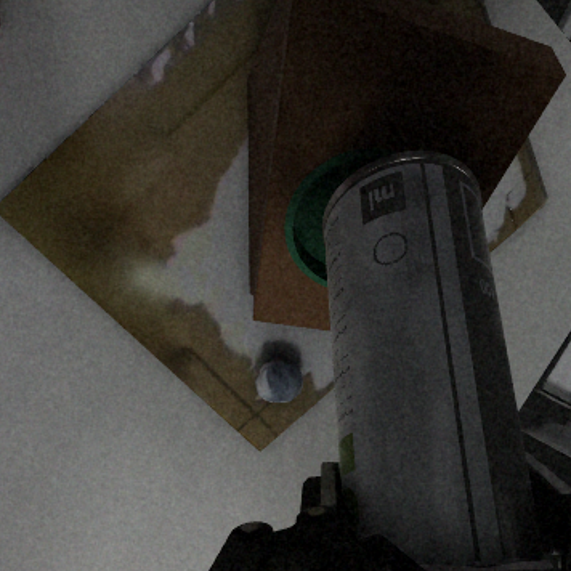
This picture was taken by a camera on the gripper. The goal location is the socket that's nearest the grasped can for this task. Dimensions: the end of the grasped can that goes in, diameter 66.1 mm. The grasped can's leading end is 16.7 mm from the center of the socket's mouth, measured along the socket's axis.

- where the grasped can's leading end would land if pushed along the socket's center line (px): [394, 198]
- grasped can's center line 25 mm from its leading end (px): [405, 274]
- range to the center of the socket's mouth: 22.4 cm
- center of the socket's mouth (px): [363, 232]
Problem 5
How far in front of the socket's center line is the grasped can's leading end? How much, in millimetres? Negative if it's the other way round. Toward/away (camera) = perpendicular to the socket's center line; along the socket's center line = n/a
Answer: 13.1
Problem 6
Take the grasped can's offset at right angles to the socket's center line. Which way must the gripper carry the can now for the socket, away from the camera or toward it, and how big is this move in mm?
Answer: Away from the camera, 13.1 mm.
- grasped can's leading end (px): [399, 223]
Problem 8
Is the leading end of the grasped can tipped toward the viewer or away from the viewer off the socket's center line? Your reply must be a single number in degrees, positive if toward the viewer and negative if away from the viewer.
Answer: 10
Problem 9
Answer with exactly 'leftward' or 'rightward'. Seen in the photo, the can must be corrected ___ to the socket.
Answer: leftward
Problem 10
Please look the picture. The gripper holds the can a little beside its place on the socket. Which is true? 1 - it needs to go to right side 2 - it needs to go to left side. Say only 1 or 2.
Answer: 2
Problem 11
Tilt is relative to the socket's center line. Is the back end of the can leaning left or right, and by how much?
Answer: Left, 2°
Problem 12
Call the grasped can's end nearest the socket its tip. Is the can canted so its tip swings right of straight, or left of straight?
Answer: Right
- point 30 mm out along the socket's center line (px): [368, 278]
